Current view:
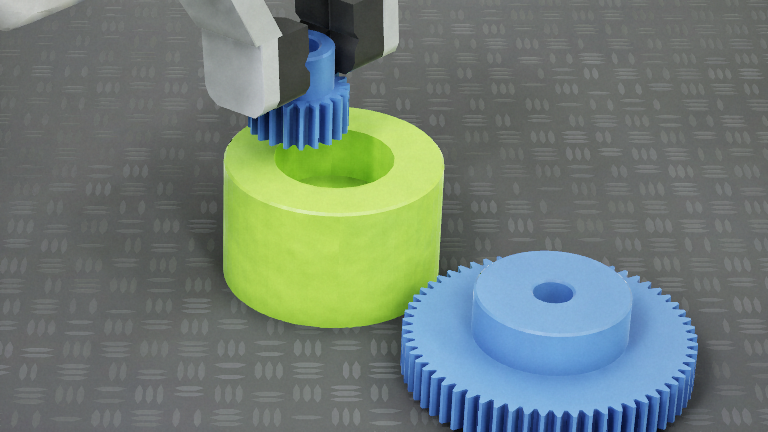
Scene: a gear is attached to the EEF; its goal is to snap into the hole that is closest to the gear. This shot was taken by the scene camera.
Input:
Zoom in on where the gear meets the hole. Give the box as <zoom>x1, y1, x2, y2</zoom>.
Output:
<zoom>130, 0, 440, 310</zoom>
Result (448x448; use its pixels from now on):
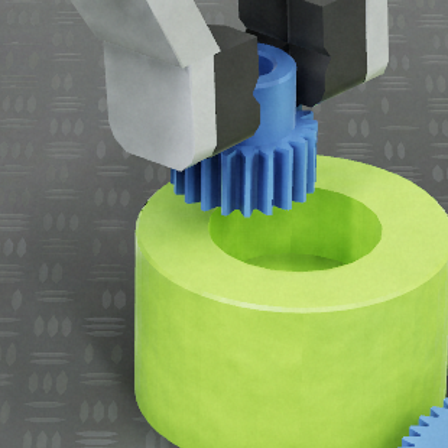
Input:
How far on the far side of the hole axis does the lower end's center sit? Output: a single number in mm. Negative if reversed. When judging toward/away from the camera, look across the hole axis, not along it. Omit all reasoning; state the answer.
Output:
2.5
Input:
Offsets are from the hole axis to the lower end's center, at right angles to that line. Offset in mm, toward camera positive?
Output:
-2.5 mm
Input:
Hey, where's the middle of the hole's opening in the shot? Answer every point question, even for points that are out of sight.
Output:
(295, 228)
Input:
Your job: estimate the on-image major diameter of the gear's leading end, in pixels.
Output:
144 px
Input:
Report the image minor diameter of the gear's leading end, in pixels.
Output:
68 px
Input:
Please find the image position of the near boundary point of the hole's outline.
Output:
(294, 271)
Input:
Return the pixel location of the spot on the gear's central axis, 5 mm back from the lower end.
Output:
(243, 153)
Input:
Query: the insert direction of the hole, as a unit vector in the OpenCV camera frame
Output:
[-0.04, 0.86, 0.51]
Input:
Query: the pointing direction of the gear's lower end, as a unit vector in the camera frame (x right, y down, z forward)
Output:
[-0.03, 0.86, 0.50]
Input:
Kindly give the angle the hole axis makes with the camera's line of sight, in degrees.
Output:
61°
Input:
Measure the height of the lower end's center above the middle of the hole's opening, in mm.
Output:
6.4 mm
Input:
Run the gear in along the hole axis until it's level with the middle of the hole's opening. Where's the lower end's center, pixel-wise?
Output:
(242, 218)
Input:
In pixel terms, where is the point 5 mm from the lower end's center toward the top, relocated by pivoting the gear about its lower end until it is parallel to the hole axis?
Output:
(243, 153)
